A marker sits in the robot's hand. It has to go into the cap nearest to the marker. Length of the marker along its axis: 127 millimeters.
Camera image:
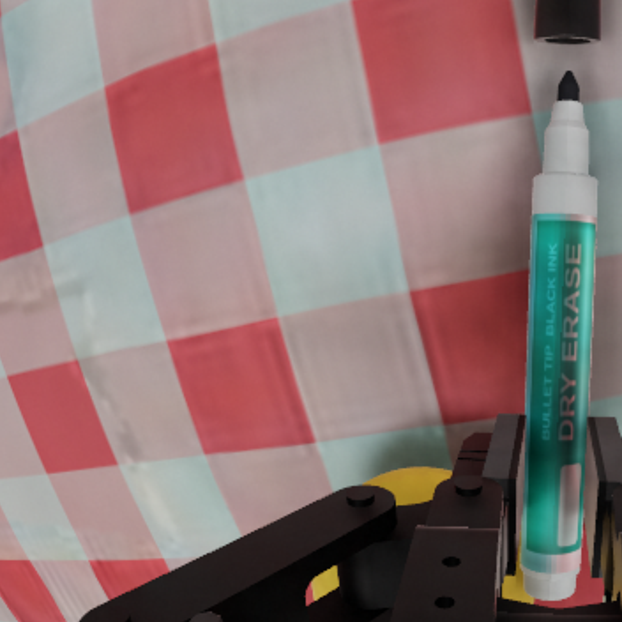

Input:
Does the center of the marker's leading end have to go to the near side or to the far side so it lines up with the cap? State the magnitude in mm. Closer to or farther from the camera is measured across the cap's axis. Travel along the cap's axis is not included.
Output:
Hard to tell from this view: probably between 0 mm and 15 mm to the far side. I'd look again from closer, or from another side.
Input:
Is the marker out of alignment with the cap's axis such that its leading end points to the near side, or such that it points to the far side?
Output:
far side
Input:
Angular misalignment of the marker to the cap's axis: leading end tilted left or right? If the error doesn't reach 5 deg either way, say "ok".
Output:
ok
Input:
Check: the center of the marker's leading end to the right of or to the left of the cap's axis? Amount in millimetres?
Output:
right, 1 mm
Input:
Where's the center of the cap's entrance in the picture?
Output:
[567, 40]
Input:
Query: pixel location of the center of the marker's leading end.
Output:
[569, 71]
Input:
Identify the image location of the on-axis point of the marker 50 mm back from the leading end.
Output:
[561, 279]
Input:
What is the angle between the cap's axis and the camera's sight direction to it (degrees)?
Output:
83 deg
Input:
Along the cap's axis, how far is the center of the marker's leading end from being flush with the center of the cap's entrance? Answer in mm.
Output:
8 mm
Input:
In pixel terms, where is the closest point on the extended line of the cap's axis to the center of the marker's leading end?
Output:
[566, 72]
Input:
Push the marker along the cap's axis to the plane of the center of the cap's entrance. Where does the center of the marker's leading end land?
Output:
[569, 39]
